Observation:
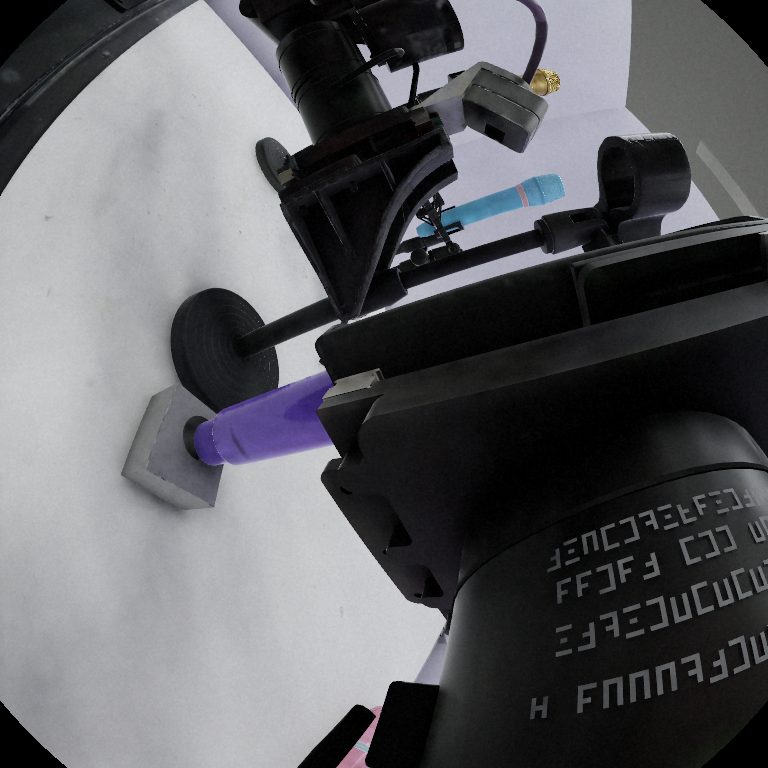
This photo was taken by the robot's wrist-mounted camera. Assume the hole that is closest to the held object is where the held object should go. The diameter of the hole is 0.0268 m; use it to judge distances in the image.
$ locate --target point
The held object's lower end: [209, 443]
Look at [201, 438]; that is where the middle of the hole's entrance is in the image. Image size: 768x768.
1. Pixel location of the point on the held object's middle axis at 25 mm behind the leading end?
[239, 435]

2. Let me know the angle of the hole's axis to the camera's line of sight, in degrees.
40

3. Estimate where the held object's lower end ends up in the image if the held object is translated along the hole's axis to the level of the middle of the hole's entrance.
[205, 445]

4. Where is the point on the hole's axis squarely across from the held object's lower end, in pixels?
[205, 437]

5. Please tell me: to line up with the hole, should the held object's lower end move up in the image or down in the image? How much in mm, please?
4.3 mm up

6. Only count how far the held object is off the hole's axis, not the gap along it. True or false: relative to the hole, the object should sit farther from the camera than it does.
False

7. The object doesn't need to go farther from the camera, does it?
No, it doesn't.

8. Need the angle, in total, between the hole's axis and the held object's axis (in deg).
0
